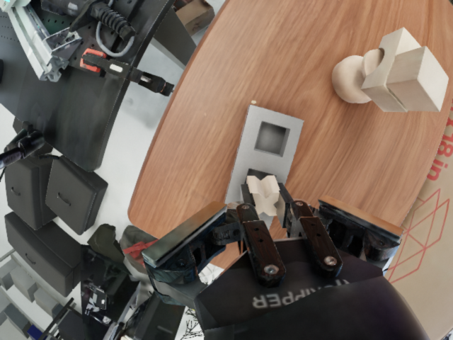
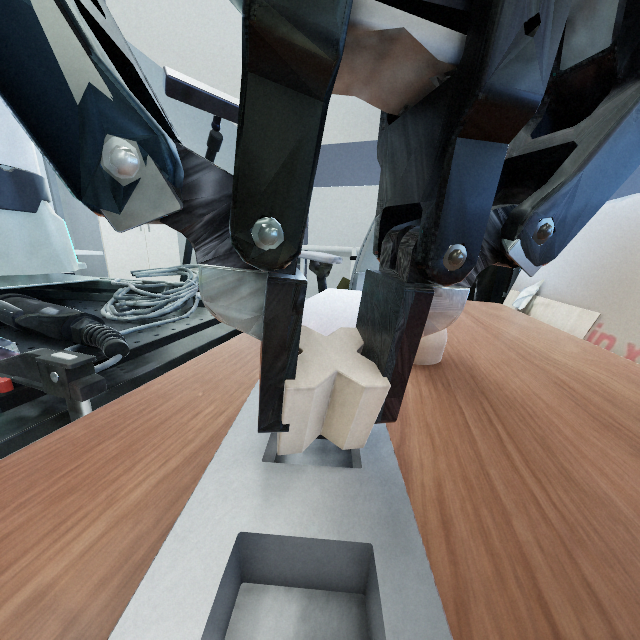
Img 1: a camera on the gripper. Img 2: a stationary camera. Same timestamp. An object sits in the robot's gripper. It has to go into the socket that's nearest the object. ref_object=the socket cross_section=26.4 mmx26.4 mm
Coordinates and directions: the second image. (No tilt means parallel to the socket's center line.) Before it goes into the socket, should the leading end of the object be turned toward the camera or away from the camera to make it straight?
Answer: toward
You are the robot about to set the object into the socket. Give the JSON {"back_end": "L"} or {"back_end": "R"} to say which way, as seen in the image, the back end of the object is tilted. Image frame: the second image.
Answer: {"back_end": "R"}
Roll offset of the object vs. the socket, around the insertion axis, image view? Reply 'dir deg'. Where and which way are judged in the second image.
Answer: ccw 14
